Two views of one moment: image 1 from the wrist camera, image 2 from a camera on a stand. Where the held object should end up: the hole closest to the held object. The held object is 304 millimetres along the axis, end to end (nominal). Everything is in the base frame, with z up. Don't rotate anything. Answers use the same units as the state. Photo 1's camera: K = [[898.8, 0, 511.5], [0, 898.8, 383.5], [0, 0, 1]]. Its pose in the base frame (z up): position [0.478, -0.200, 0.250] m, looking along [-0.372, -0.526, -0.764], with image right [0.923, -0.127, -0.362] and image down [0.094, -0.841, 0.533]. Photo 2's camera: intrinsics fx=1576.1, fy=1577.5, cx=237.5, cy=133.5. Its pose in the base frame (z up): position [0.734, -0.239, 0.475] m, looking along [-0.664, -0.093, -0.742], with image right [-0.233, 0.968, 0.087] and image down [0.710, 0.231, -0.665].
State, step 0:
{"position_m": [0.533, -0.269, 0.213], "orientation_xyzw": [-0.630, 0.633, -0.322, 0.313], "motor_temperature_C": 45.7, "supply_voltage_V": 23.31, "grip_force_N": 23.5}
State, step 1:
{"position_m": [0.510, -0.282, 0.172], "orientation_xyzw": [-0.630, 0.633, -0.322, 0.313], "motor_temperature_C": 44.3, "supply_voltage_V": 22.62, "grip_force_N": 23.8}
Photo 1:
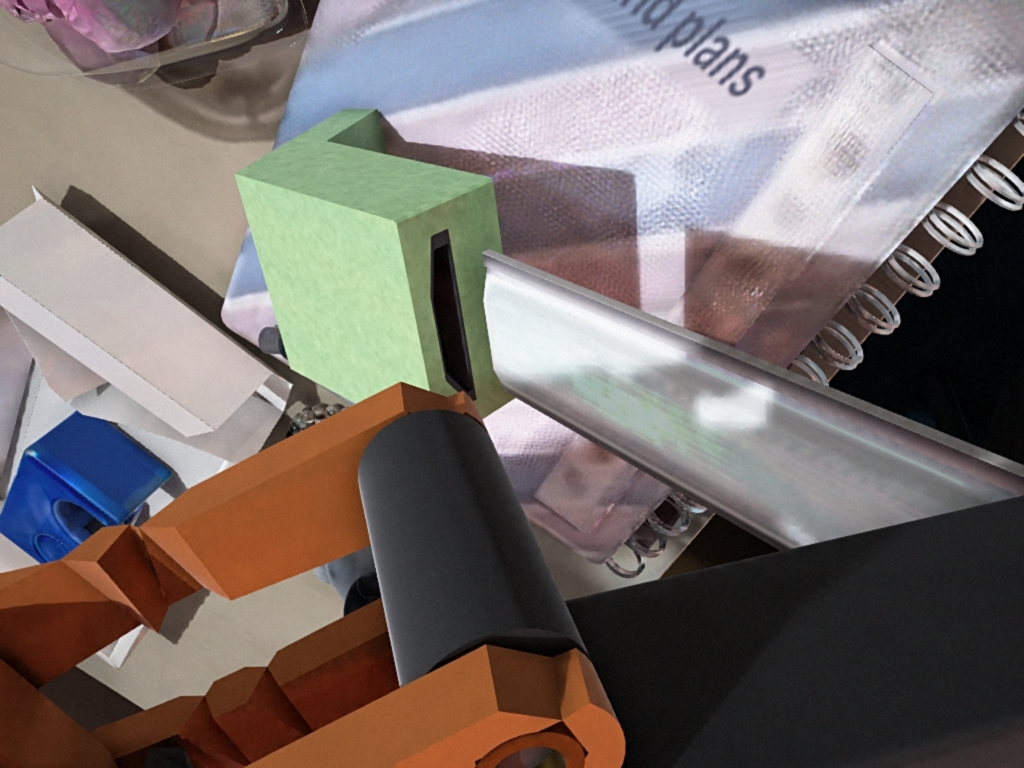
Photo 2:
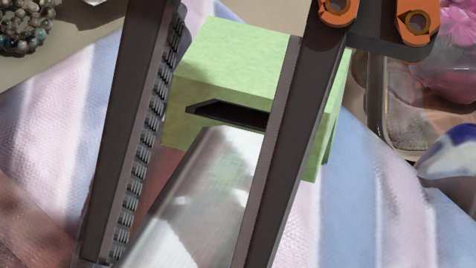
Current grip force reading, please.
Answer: 23.8 N
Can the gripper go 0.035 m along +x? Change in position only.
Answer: [0.035, 0.000, 0.000]
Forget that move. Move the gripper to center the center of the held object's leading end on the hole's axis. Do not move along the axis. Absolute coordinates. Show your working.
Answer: Now at [0.510, -0.282, 0.172]
Move by [0.000, -0.004, 0.000]
x: 0.510 + 0.000 = 0.510
y: -0.282 - 0.004 = -0.286
z: 0.172 + 0.000 = 0.172
Answer: [0.510, -0.286, 0.172]
